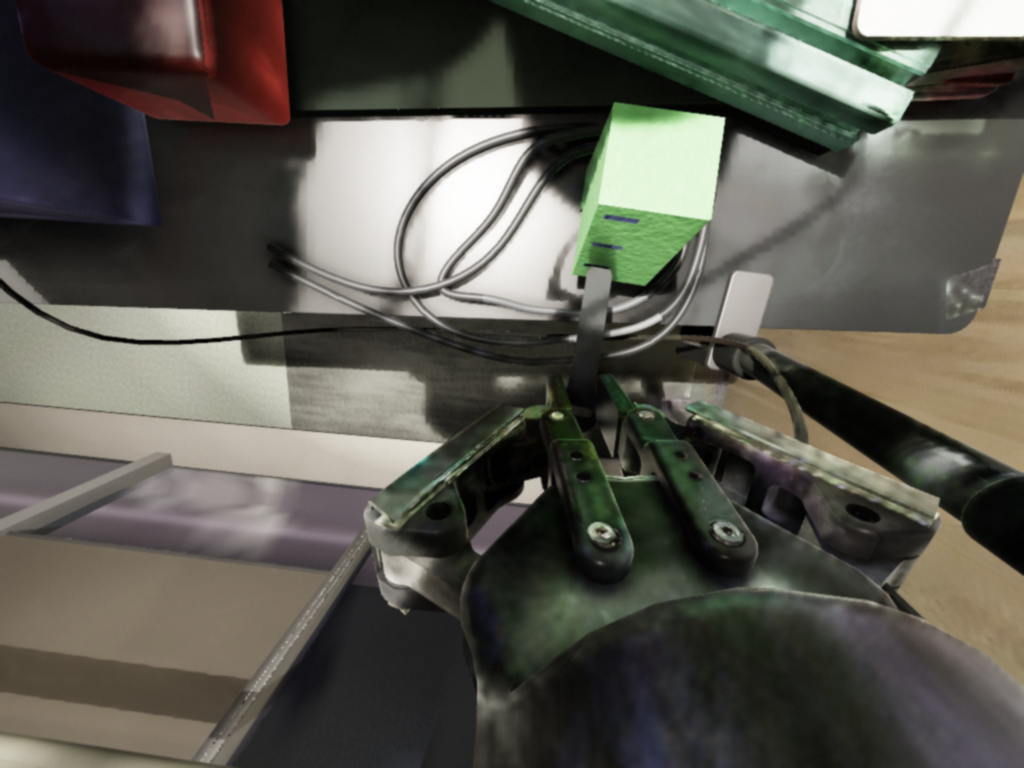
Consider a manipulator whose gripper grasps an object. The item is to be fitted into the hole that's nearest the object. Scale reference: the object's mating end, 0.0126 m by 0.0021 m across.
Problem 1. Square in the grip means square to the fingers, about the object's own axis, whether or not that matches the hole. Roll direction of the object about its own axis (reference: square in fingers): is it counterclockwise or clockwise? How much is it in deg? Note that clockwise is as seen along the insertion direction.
1° clockwise
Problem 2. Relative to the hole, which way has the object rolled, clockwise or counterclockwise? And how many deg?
2° clockwise
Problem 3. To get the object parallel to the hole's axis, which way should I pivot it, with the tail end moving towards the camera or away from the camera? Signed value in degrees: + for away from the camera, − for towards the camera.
3
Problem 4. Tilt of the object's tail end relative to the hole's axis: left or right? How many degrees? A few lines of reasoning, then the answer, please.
Leading end at [600, 268]
50 mm back along its center line: [584, 365]
If it were straight, that would be at [585, 366]
The difference has a component of 0.7 px left
At about 2.09 px/mm, that's 0.7 / 2.09 = 0.3 mm
Its tail end leans asin(0.3 / 50) = 0° that way
So: 0°
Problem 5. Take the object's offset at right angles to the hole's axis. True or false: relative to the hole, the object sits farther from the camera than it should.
False
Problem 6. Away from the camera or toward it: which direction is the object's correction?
Away from the camera.
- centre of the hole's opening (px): [607, 246]
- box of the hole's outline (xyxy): [593, 242, 621, 249]
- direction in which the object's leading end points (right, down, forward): [0.18, -0.98, 0.12]
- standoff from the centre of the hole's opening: 13.5 mm
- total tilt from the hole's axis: 3°
